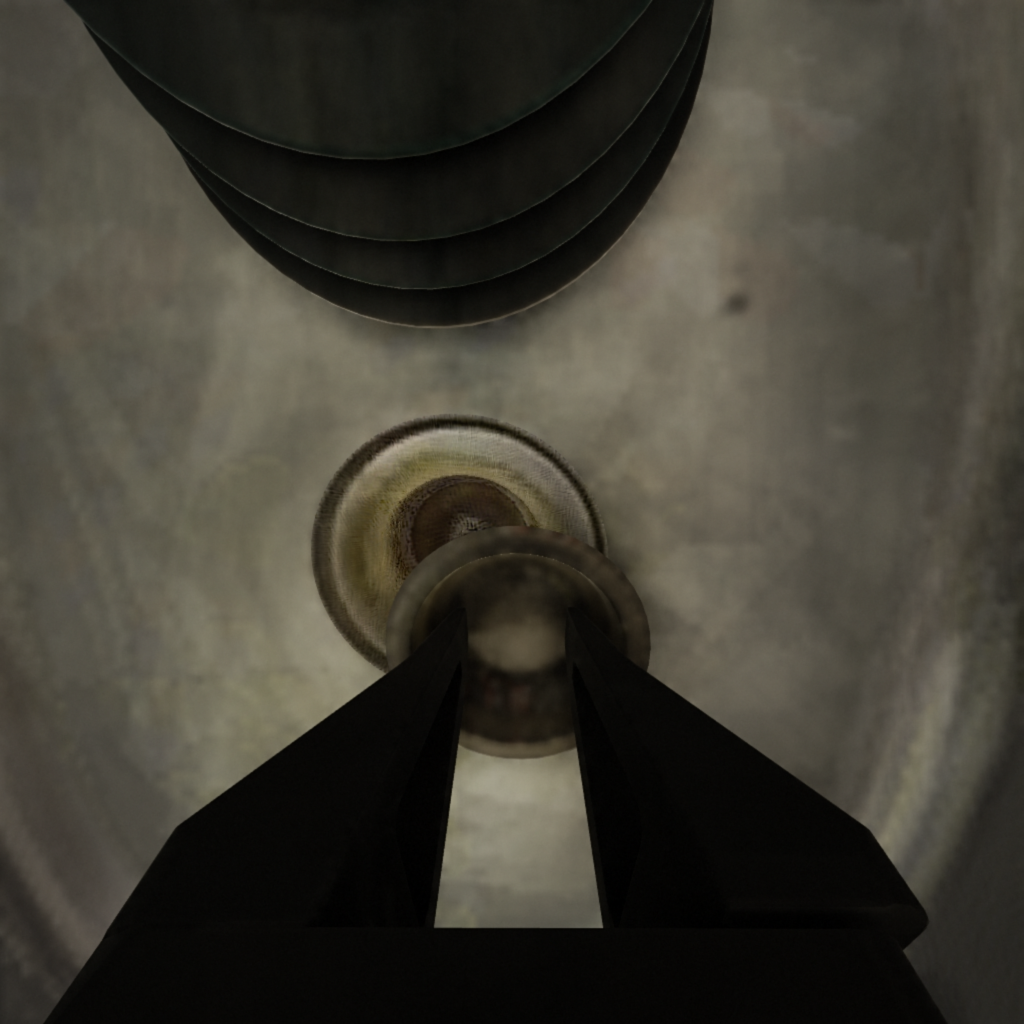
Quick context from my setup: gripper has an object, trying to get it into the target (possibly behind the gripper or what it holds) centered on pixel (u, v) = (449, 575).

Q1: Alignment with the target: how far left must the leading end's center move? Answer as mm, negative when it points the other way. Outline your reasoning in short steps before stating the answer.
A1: Leading end at (517, 619), target at (449, 575)
Gap along the axis ≈ 3.3 mm
Pushed straight in, it lands at (517, 614)
Its miss has a component of 75.1 px right
Scale that way ≈ 3.23 px/mm
Offset = 75.1 / 3.23 = 23.3 mm
So: 23.3

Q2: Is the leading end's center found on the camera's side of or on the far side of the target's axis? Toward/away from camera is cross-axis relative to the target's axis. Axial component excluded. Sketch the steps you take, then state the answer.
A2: Leading end at (517, 619), target at (449, 575)
Gap along the axis ≈ 3.3 mm
Pushed straight in, it lands at (517, 614)
Its miss has a component of 24.4 px away from the camera
Scale that way ≈ 2.99 px/mm
Offset = 24.4 / 2.99 = 8.2 mm
So: far side

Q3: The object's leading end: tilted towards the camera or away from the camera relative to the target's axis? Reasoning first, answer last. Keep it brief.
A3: If it were straight, the object would be seen about 28° from end-on
It's seen about 30° from end-on
Its back end leans 30 - 28 = 2° away from the camera, so its leading end points towards the camera
So: towards
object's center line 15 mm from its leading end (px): (516, 648)
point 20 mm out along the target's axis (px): (435, 604)
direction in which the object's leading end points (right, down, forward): [0.03, -0.25, 0.97]
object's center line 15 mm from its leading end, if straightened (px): (517, 647)
